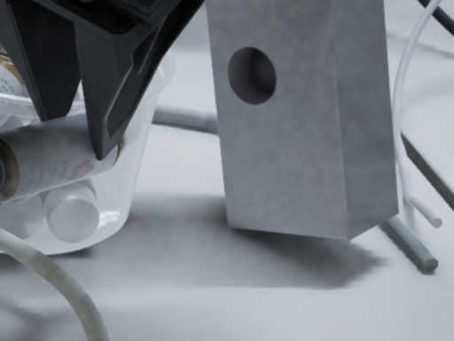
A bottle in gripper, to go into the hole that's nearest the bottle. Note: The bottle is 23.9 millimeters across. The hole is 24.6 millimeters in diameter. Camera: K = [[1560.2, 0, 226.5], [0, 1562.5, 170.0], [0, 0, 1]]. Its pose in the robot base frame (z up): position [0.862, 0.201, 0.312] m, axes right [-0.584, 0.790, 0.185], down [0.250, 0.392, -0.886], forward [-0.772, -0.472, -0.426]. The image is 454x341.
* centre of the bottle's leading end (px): (109, 138)
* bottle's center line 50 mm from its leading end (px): (23, 161)
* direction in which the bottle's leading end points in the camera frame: [0.54, -0.18, 0.82]
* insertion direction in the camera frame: [0.58, -0.25, 0.77]
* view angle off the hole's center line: 37°
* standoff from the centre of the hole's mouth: 89.9 mm
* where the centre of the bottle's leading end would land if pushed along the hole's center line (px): (247, 88)
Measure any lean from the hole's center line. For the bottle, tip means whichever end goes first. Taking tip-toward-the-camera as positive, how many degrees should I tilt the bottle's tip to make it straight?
4 degrees
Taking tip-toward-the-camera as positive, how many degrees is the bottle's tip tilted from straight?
-4 degrees
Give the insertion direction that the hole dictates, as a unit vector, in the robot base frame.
[-1.00, 0.00, 0.00]
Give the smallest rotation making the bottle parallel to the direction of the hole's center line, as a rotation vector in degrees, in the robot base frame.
[0, 5, -2]
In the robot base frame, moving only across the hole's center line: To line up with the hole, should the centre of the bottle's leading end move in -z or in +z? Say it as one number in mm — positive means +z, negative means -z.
6.2
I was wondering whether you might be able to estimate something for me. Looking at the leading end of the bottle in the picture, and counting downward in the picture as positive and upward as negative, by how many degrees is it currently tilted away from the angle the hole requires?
+3°
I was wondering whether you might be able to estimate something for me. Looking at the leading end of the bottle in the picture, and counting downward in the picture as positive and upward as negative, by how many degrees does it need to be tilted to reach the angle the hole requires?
-3°
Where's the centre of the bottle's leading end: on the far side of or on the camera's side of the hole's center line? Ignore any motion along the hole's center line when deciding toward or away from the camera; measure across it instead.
far side
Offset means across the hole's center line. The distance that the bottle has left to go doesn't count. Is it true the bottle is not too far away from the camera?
No
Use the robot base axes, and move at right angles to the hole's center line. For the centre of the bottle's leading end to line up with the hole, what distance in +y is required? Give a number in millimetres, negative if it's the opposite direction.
1.0
